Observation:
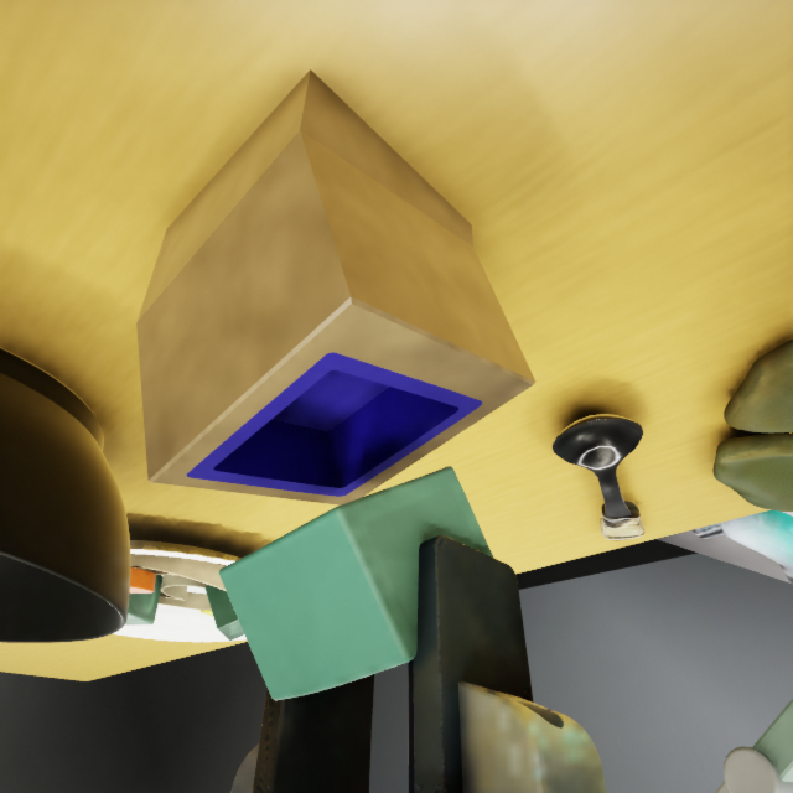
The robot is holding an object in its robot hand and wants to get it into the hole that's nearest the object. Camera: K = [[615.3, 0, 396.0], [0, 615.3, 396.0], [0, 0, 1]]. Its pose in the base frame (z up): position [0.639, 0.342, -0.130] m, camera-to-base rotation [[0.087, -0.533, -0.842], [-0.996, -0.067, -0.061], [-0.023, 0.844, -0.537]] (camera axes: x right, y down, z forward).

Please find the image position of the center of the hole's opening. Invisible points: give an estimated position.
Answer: [339, 438]
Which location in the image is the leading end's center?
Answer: [335, 513]
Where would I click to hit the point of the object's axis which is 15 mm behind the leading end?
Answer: [368, 587]
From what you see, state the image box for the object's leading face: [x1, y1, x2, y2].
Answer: [217, 459, 448, 568]
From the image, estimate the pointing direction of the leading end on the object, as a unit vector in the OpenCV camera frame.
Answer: [-0.43, -0.89, 0.17]
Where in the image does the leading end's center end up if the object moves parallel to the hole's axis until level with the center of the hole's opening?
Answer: [319, 444]
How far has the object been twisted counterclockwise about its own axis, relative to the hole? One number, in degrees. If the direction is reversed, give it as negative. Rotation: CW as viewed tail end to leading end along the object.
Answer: +3
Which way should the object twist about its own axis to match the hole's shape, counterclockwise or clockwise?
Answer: clockwise
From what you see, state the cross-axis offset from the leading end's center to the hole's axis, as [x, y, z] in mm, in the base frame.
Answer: [1.0, -4.0, -1.2]
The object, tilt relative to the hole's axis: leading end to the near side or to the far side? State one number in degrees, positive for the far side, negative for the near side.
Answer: -19
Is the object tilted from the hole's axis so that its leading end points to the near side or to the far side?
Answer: near side
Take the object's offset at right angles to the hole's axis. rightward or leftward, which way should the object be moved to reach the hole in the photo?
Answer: rightward
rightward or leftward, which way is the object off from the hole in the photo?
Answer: leftward
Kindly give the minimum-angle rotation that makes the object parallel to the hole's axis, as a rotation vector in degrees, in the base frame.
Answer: [-13, 17, 5]
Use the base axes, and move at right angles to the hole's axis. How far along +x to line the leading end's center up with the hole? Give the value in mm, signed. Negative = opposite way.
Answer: +1
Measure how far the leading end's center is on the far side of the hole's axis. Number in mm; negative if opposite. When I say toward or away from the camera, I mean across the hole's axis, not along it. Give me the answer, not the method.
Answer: +1
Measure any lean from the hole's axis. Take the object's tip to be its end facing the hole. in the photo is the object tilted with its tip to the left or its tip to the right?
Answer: left
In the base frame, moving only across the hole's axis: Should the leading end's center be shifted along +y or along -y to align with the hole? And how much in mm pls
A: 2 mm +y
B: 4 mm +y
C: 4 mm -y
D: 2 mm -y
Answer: C
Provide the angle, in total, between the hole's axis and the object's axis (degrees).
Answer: 21
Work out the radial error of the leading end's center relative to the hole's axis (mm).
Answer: 4
